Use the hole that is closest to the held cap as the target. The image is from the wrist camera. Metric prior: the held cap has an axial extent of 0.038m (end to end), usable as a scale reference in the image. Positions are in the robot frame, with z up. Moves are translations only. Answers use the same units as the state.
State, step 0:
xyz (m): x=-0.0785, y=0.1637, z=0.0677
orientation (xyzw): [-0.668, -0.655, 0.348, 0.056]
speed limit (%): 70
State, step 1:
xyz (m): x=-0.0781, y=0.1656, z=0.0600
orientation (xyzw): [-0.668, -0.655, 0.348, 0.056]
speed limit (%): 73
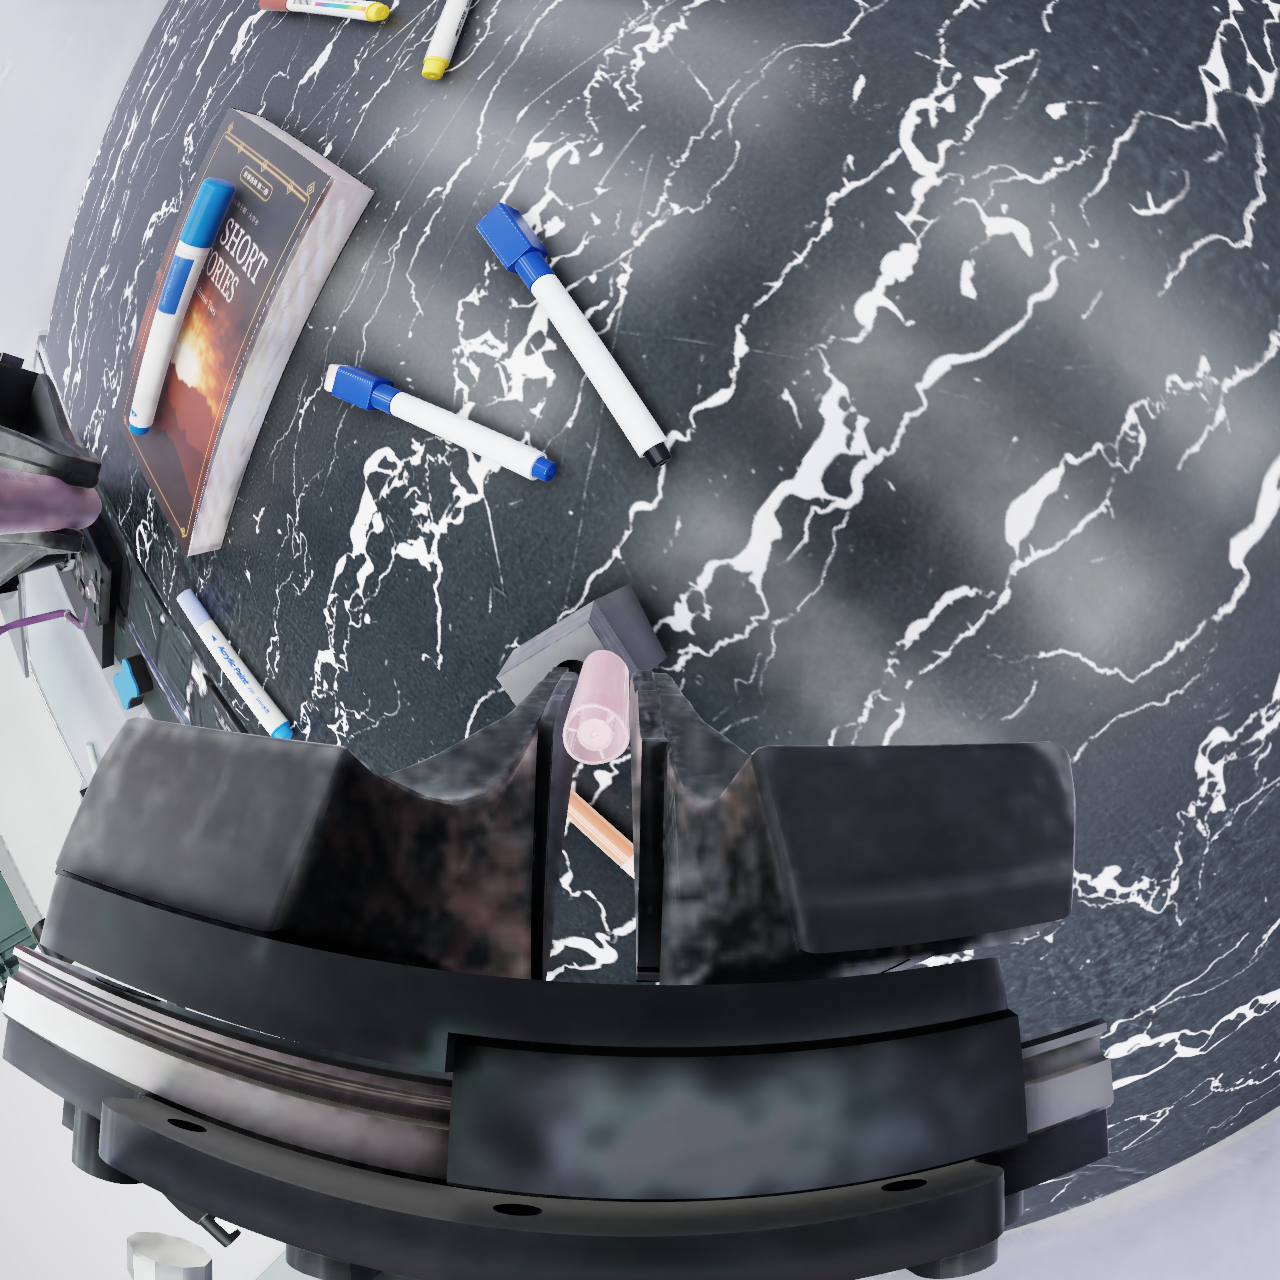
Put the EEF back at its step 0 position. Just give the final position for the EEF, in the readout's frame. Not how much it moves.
x=-0.0785, y=0.1637, z=0.0677

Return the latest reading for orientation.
[-0.668, -0.655, 0.348, 0.056]

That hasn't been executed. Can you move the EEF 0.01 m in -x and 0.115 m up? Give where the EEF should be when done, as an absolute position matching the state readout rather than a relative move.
x=-0.0881, y=0.1656, z=0.1750
